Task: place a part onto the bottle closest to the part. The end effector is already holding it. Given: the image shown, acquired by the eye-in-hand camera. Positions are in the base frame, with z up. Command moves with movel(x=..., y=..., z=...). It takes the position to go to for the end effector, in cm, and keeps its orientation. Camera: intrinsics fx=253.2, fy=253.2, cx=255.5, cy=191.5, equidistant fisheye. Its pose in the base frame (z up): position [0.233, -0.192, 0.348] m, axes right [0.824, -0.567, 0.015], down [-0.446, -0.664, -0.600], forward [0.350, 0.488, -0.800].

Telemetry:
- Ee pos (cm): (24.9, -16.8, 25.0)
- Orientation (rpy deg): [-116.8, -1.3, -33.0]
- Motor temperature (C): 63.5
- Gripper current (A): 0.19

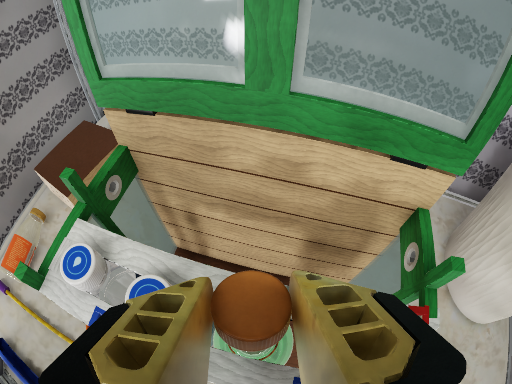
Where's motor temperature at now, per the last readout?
63.5 C

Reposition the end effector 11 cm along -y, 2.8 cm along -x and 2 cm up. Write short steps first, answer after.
Now at (24.9, -16.8, 25.0)
Move by (-2.8, -11.0, 2.0)
x: 24.9 - 2.8 = 22.1
y: -16.8 - 11.0 = -27.8
z: 25.0 + 2.0 = 27.0
=> movel(x=22.1, y=-27.8, z=27.0)

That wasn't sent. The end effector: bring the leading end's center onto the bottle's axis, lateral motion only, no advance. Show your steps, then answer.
Now at (24.9, -16.8, 25.0)
Move by (-0.2, -0.4, 0.0)
x: 24.9 - 0.2 = 24.7
y: -16.8 - 0.4 = -17.2
z: 25.0 + 0.0 = 25.0
=> movel(x=24.7, y=-17.2, z=25.0)
